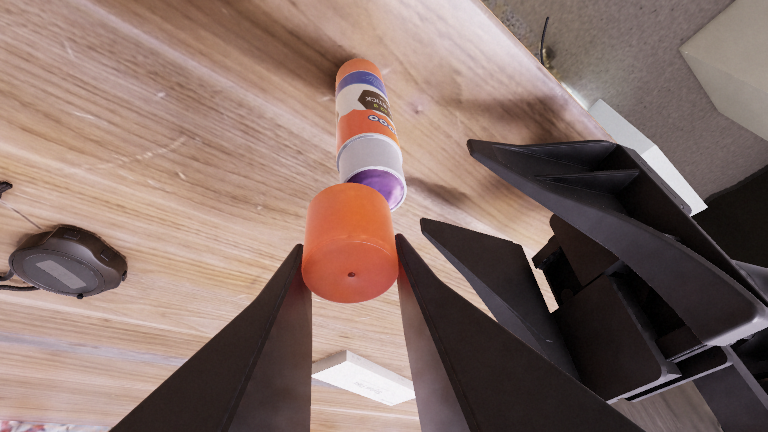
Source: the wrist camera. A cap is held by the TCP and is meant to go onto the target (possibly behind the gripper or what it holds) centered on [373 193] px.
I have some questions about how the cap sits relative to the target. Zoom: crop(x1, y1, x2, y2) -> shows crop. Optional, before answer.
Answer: crop(230, 100, 450, 320)
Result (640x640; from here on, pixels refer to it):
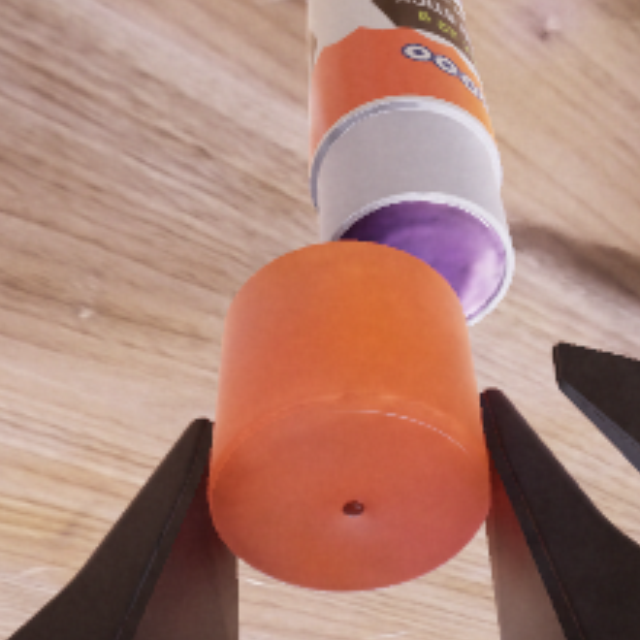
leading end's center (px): (347, 342)

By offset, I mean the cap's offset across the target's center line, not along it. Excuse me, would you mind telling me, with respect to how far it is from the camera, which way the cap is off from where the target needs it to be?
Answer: Too near the camera

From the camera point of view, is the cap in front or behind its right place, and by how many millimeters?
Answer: In front, 4.1 mm
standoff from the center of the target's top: 15.5 mm
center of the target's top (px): (418, 272)
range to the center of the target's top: 12.5 cm
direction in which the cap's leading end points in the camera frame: [-0.10, -0.62, 0.78]
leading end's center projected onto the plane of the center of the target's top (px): (342, 253)
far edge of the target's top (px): (421, 342)
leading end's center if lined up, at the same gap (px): (429, 360)
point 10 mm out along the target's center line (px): (425, 327)
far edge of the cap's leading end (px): (357, 430)
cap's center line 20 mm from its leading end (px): (351, 472)

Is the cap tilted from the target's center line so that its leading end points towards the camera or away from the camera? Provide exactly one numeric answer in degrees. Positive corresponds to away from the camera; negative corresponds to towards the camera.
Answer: +6
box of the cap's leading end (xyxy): [223, 240, 467, 430]
